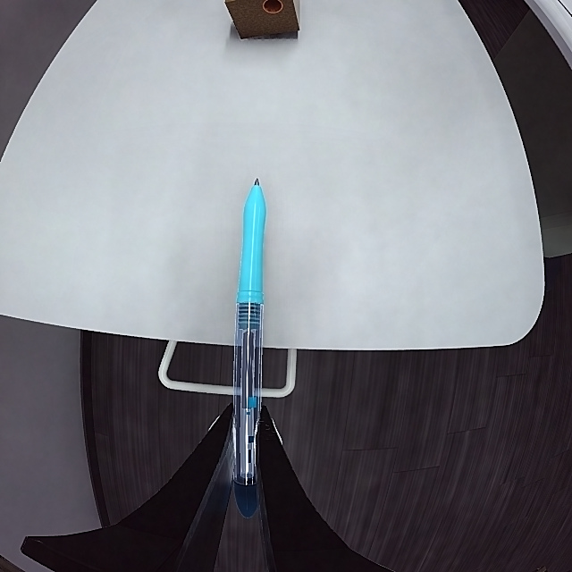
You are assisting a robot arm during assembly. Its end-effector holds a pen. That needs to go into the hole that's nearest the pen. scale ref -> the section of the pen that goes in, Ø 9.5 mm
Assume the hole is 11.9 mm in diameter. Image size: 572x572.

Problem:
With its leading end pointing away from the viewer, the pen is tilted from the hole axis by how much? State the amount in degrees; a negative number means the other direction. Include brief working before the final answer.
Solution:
If it were straight, the pen would be seen about 64° from end-on
It's seen about 57° from end-on
Its rear end leans 64 - 57 = 7° toward the viewer, so its leading end points away from the viewer
So: 7
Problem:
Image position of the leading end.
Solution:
(257, 178)
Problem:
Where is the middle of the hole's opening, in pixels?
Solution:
(272, 5)
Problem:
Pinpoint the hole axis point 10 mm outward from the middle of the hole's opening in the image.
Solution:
(271, 12)
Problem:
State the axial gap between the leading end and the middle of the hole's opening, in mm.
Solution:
142.8 mm
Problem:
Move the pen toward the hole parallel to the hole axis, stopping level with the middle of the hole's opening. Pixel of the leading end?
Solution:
(273, 5)
